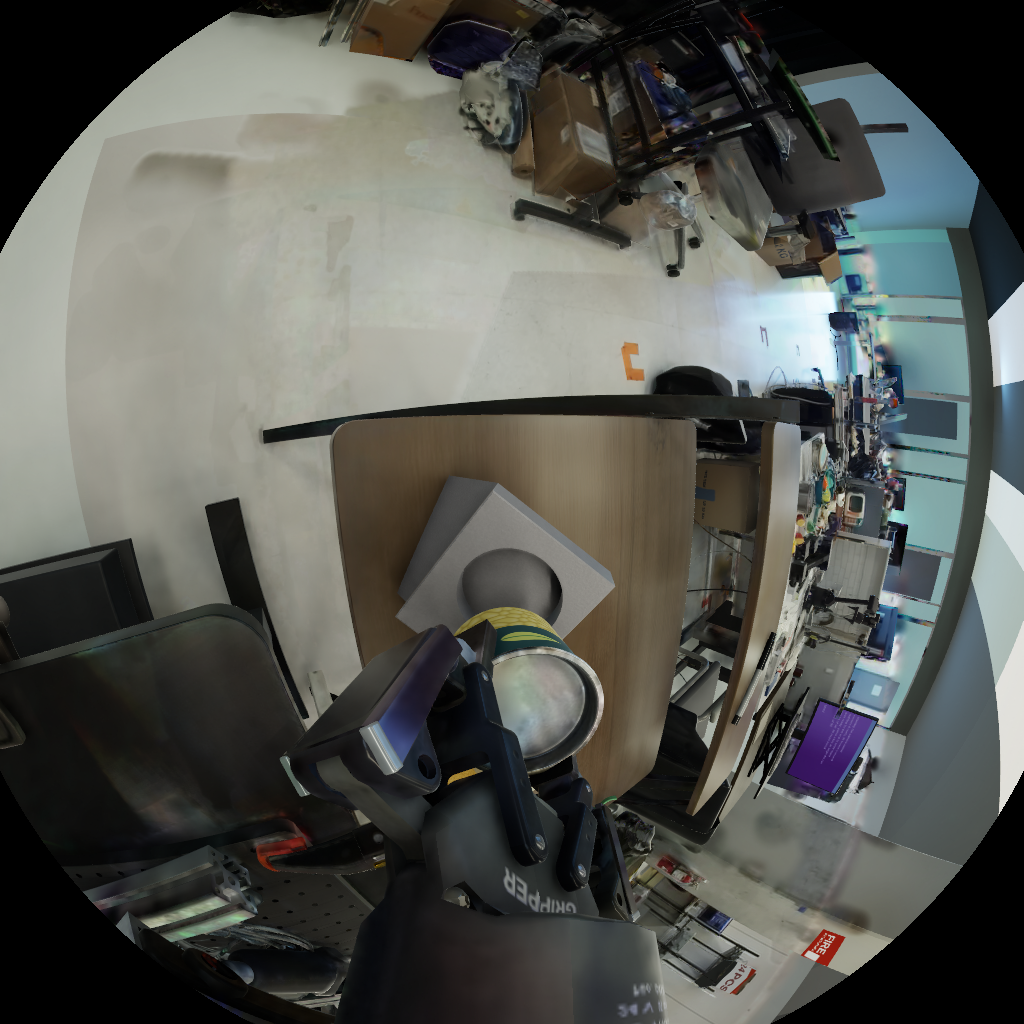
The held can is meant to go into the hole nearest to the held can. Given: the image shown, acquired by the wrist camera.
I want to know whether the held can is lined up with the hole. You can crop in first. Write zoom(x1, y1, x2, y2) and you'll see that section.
zoom(340, 490, 660, 810)
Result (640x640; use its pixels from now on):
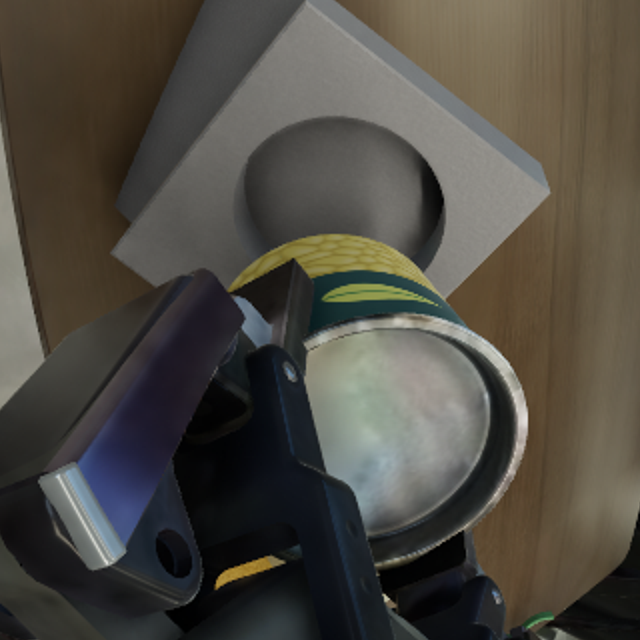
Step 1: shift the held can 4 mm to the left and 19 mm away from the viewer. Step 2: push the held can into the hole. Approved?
Not yet. That move goes the wrong way. Tilt the held can's back end 14.8° to the left and 12.8° away from the viewer, pivoting on its leading end. Shift the held can 4 mm to the left and 19 mm toward the viewer. Then slide it straight in.
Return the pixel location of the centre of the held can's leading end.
(328, 343)
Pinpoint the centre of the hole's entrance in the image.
(337, 216)
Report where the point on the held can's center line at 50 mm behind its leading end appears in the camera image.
(371, 443)
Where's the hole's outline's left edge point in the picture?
(233, 194)
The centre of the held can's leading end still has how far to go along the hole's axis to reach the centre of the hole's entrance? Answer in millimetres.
37 mm
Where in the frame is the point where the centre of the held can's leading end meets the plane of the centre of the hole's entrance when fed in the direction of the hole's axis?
(341, 273)
